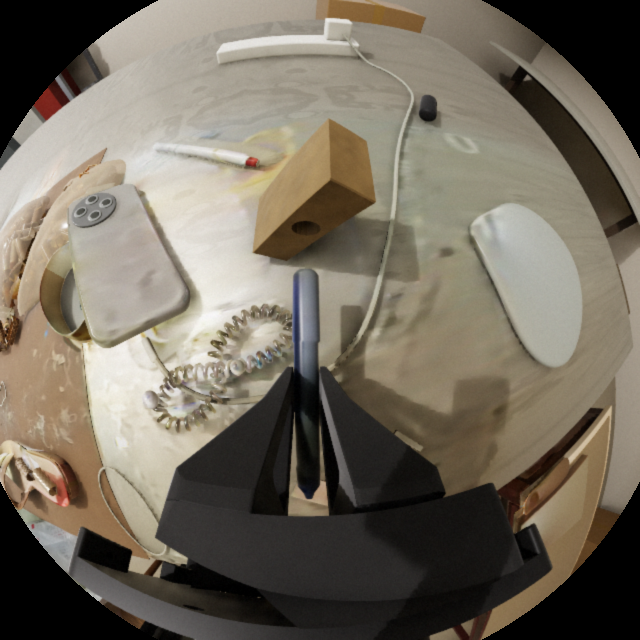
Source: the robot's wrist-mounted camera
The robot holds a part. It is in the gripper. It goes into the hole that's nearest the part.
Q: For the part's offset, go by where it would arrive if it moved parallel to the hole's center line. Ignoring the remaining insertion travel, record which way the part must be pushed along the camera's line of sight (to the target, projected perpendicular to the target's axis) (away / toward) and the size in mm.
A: Toward, 2.3 mm
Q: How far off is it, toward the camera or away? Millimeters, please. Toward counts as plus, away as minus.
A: -2.3 mm
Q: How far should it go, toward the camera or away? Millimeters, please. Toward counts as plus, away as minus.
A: +2.3 mm
